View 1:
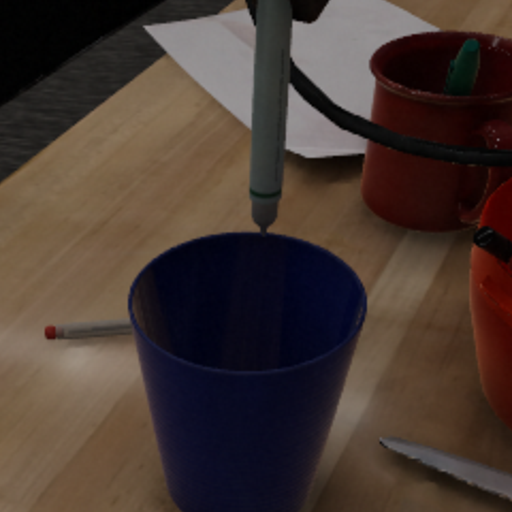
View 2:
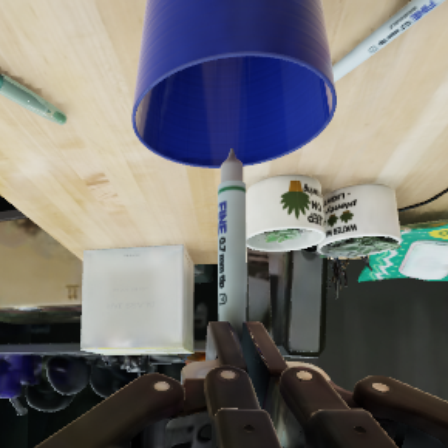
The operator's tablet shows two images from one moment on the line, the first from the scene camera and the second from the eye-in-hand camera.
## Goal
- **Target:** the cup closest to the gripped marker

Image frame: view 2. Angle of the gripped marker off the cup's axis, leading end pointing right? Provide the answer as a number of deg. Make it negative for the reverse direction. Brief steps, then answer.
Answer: Leading end at [231, 148]
50 mm back along its center line: [232, 276]
If it were straight, that would be at [232, 276]
The difference has a component of 0.5 px left
At about 2.73 px/mm, that's 0.5 / 2.73 = 0.2 mm
Its tail end leans asin(0.2 / 50) = 0° that way
Answer: 0
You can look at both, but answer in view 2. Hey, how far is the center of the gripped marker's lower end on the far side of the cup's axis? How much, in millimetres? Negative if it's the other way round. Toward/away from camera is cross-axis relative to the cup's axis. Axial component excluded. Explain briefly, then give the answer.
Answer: View 2: leading end at [231, 148], cup at [230, 123]
View 1: leading end at [263, 235], cup at [245, 295]
Let g be the gap along the axis, d the offset away from view 2's camera, and s the offset to the right in view 2
s ≈ 0.6 mm
In view 2 it looks 9.0 mm out along the axis: 0.86 g + 0.5 d = 9.0
In view 1 it looks 20.0 mm out along the axis: 0.81 g - 0.54 d - 0.23 s = 20.0
Solving: g = 17.2 mm, d = -11.5 mm
Answer: -11.5
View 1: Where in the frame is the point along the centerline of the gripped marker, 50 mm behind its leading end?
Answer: [271, 88]
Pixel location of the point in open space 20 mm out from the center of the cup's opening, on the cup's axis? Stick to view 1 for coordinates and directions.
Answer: [247, 245]
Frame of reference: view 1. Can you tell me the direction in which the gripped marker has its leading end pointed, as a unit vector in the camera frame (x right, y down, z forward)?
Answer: [0.07, 0.70, 0.71]
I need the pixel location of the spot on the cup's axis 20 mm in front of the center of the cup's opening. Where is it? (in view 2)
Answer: [230, 169]
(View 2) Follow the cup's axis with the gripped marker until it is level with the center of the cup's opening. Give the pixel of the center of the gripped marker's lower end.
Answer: [231, 106]
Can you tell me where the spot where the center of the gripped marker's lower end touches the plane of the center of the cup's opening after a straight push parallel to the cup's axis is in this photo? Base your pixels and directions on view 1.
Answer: [260, 278]
